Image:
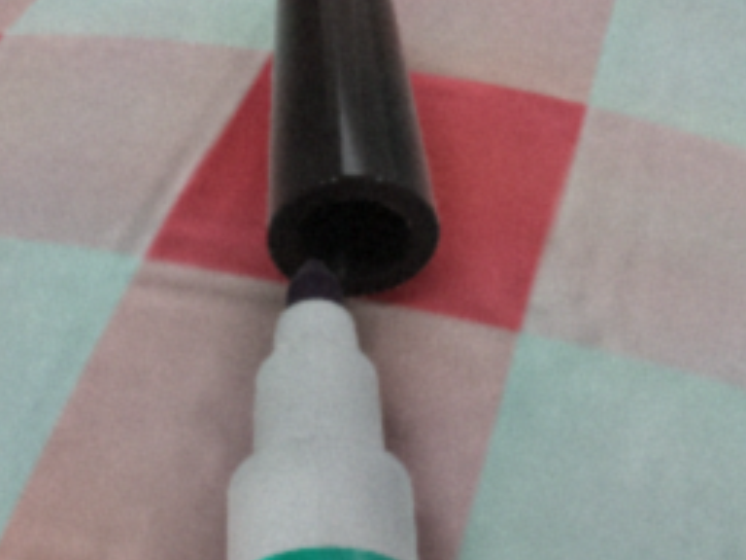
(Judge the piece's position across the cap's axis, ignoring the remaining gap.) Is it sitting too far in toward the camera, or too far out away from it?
Too far out away from it
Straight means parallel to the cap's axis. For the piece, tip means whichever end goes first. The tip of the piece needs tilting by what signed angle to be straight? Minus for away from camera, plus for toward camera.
+2.5°
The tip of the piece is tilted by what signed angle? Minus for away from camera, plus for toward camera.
-2.5°
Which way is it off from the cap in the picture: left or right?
Left
